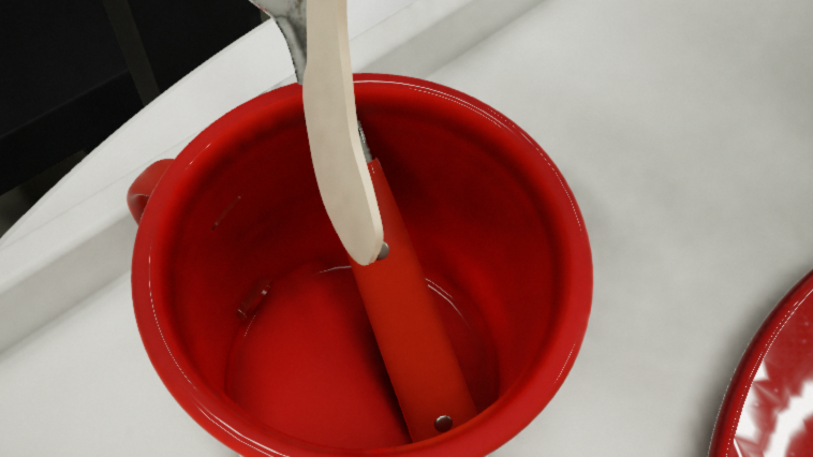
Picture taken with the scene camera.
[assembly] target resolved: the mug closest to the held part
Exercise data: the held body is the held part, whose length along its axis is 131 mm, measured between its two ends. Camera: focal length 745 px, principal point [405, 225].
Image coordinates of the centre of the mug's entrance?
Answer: [370, 244]

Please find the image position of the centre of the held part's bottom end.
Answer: [339, 229]

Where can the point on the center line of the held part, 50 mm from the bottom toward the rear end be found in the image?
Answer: [334, 40]

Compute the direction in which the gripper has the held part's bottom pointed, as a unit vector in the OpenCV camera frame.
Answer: [-0.06, 0.53, 0.84]

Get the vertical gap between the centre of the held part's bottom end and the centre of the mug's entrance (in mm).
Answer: 3.4 mm

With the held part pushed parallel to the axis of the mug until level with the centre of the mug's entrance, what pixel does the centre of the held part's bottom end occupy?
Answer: [340, 237]

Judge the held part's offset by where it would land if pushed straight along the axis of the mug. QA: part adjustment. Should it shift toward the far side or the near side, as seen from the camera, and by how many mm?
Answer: Near side, 1.8 mm

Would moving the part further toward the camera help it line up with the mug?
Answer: Yes

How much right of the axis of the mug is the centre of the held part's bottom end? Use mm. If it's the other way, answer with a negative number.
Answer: -6.1

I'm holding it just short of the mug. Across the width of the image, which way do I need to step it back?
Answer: To the right.

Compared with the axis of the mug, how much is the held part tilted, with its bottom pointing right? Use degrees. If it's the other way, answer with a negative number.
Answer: -1

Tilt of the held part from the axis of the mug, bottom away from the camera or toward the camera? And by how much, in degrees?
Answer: Toward, 1 deg
